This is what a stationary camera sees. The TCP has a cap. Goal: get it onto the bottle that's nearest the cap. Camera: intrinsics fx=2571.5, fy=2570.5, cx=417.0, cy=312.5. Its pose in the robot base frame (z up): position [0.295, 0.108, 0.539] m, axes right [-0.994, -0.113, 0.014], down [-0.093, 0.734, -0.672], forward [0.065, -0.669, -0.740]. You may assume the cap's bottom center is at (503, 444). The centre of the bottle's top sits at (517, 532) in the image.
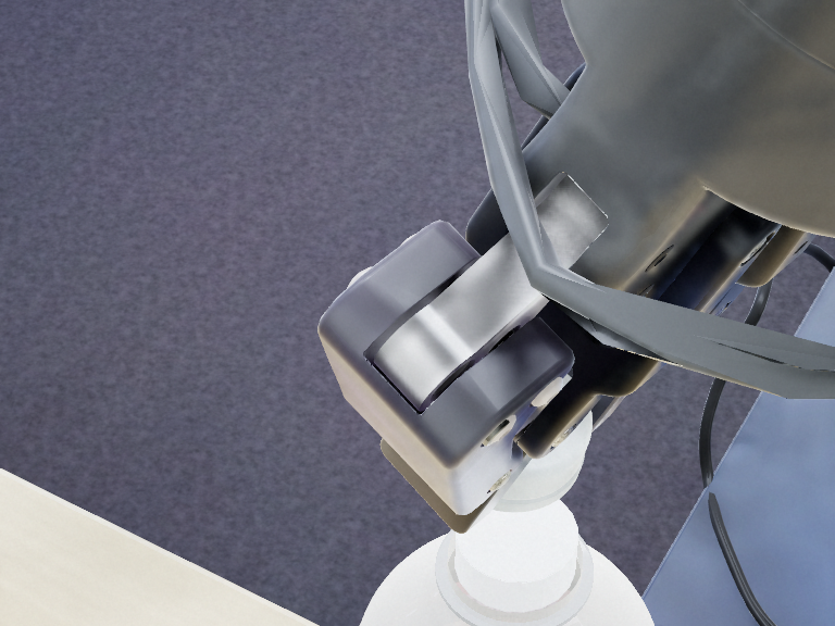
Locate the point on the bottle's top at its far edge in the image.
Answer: (520, 484)
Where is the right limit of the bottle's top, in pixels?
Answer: (579, 536)
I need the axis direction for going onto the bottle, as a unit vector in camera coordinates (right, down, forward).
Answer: [-0.01, 0.67, 0.74]
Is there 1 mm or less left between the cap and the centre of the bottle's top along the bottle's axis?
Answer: No
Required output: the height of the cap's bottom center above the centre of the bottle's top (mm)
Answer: 22.6 mm
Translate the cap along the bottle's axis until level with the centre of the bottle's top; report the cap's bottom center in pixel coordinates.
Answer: (498, 523)
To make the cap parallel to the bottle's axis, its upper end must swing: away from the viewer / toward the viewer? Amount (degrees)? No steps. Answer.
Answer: Away, 5°
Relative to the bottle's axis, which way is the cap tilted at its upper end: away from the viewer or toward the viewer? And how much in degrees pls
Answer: Toward, 5°
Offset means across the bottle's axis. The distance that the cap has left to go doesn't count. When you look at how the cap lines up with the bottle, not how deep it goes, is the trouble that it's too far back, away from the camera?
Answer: Yes
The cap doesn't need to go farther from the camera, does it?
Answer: No, it doesn't.
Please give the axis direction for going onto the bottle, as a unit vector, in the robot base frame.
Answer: [0.00, 0.00, -1.00]
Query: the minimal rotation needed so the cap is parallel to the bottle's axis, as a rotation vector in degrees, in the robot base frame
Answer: [4, 11, 0]
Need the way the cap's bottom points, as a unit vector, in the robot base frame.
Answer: [0.19, -0.07, -0.98]
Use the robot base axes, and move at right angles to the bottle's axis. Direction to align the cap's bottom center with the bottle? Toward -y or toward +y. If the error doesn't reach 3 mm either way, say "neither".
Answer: neither
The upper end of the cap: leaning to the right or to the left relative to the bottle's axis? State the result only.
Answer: Right
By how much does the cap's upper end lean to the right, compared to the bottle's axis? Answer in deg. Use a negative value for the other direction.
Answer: +11
